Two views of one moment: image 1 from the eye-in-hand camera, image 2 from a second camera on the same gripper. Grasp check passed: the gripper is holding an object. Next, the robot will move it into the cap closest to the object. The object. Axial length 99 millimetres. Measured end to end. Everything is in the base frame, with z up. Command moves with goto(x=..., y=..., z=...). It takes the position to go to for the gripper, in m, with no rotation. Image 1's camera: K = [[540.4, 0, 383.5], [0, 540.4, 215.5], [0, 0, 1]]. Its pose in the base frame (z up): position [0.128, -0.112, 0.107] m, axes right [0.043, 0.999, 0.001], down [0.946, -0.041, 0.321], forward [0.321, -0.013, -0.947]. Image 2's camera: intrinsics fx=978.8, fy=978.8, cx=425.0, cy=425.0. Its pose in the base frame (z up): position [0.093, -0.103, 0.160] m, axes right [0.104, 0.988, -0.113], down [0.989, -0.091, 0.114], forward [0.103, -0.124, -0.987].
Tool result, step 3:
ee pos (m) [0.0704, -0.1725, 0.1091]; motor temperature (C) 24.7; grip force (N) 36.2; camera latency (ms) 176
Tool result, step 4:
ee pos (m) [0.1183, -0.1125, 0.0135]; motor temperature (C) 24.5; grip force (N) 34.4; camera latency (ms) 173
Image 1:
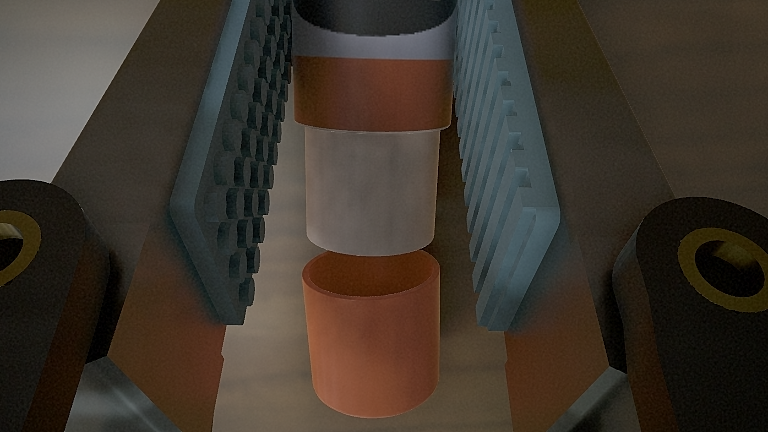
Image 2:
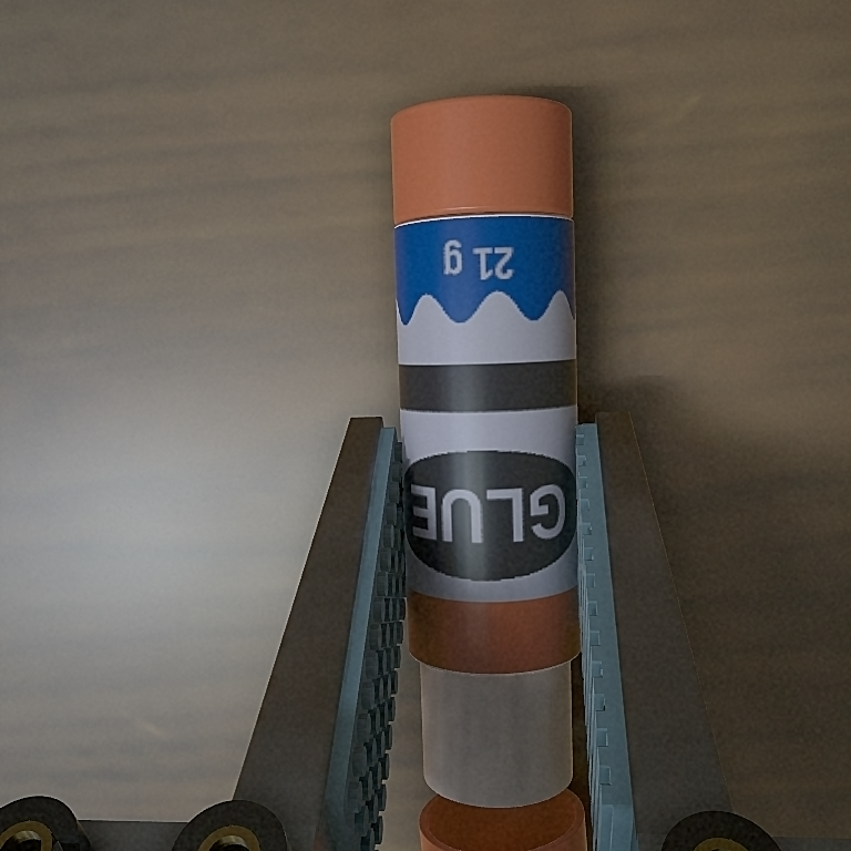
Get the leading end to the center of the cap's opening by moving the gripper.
goto(x=0.1263, y=-0.1129, z=0.0110)
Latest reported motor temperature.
24.5 C
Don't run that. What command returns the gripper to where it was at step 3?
goto(x=0.0704, y=-0.1725, z=0.1091)
